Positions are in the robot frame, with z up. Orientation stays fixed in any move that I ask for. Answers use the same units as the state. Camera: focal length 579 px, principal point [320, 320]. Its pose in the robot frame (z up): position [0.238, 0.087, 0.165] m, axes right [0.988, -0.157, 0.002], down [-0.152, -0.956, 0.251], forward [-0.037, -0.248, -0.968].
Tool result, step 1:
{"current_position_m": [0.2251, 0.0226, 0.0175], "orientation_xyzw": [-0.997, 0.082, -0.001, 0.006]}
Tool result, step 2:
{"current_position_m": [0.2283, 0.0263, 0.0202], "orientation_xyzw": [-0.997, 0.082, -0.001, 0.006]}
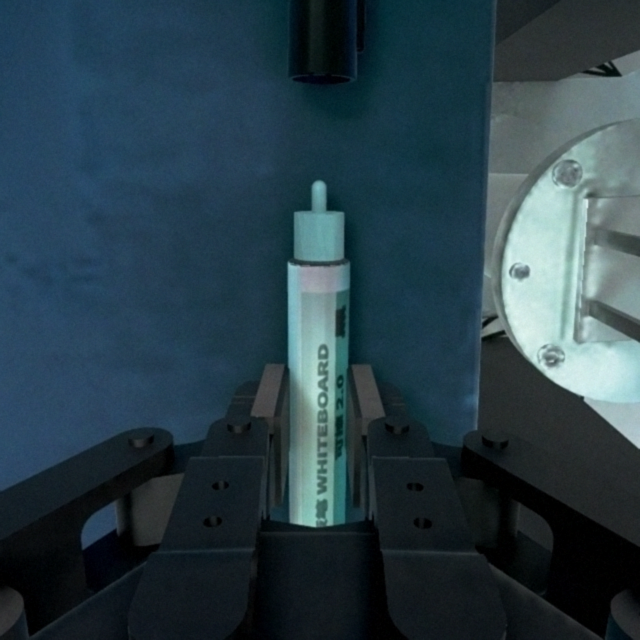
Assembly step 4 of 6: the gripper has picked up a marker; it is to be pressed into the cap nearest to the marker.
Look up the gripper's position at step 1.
[0.2251, 0.0226, 0.0175]
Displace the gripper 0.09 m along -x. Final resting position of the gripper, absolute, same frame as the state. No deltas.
[0.1383, 0.0263, 0.0202]
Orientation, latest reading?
[-0.997, 0.082, -0.001, 0.006]
